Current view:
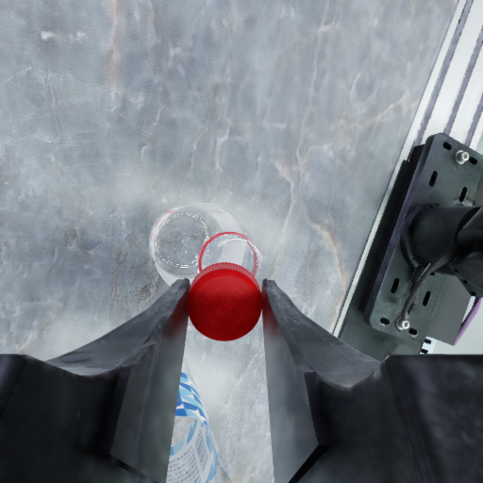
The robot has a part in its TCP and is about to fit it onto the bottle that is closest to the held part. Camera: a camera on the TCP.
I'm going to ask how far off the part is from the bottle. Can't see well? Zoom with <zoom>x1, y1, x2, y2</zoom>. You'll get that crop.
<zoom>110, 170, 320, 380</zoom>
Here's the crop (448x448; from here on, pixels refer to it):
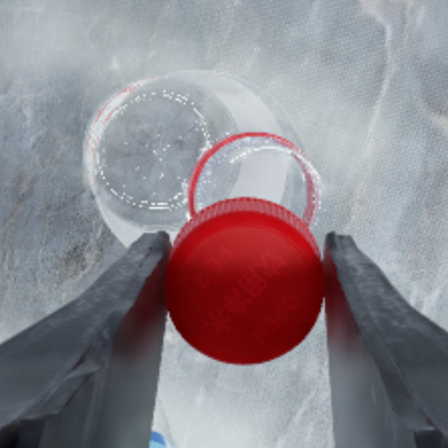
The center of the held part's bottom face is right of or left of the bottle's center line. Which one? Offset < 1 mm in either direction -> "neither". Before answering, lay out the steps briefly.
Leading end at [245, 272], bottle at [269, 204]
Gap along the axis ≈ 11.2 mm
Pushed straight on, it lands at [231, 260]
Its miss has a component of 37.9 px left
Scale that way ≈ 4.9 px/mm
Offset = 37.9 / 4.9 = 7.7 mm
Final answer: Left
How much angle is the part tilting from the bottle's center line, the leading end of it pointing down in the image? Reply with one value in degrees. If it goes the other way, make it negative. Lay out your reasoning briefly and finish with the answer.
Leading end at [245, 272]
10 mm back along its center line: [244, 289]
If it were straight, that would be at [258, 284]
The difference has a component of 4.5 px down in the image
At about 5.71 px/mm, that's 4.5 / 5.71 = 0.8 mm
Its rear end leans asin(0.8 / 10) = 5° that way, so its leading end points up in the image
Final answer: -5
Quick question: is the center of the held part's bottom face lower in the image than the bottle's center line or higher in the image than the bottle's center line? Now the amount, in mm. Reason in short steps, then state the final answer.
Leading end at [245, 272], bottle at [269, 204]
Gap along the axis ≈ 11.2 mm
Pushed straight on, it lands at [231, 260]
Its miss has a component of 54.3 px down in the image
Scale that way ≈ 4.97 px/mm
Offset = 54.3 / 4.97 = 10.9 mm
Final answer: 10.9 mm lower
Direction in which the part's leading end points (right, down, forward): [-0.04, -0.15, 0.99]
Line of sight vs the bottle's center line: 17°
